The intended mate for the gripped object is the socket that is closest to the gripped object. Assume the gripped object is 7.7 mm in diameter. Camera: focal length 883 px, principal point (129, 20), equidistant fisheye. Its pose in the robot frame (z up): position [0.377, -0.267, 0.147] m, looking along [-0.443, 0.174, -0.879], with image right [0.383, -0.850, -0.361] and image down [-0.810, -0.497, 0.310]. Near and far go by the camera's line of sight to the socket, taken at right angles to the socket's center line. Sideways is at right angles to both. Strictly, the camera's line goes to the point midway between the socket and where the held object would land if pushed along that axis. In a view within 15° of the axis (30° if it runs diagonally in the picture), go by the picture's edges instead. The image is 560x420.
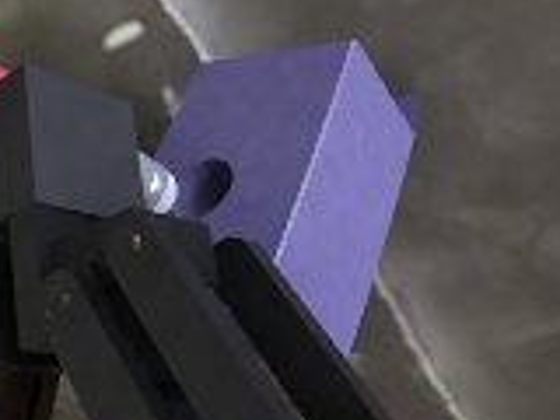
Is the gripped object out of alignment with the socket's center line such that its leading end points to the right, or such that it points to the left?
right

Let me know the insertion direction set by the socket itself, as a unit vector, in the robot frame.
[-0.55, -0.74, -0.39]

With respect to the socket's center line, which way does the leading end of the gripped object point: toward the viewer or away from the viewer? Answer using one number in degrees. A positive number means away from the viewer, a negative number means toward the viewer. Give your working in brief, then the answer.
Leading end at (163, 198)
10 mm back along its center line: (112, 168)
If it were straight, that would be at (122, 155)
The difference has a component of 1.5 px toward the viewer
At about 4.15 px/mm, that's 1.5 / 4.15 = 0.4 mm
Its rear end leans asin(0.4 / 10) = 2° that way, so its leading end points away from the viewer
Answer: 2

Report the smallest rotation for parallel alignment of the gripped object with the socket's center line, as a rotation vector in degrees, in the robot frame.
[-5, 8, -8]

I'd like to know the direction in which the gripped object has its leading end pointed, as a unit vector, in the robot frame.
[-0.37, -0.76, -0.53]

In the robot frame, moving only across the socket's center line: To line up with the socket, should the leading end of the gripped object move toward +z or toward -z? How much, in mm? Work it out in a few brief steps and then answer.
Move to the right ≈ 4.9 mm, along [0.78, -0.29, -0.55]
Move away from the viewer ≈ -3.2 mm, along [-0.29, 0.61, -0.74]
z: 4.9 × -0.55 + -3.2 × -0.74 = -0.3 mm
Answer: 0.3 mm -z

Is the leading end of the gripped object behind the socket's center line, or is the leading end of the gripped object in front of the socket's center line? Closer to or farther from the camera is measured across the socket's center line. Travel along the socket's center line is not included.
behind

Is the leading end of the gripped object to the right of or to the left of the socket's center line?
left

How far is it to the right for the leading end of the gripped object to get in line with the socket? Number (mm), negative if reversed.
4.9

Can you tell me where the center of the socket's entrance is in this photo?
(201, 188)

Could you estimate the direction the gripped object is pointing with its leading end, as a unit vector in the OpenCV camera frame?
[0.70, 0.51, 0.50]

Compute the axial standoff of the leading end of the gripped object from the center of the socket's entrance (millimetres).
0.7

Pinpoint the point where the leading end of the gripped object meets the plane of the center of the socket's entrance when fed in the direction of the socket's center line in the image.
(165, 201)

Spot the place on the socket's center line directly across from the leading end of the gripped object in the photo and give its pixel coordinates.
(198, 185)
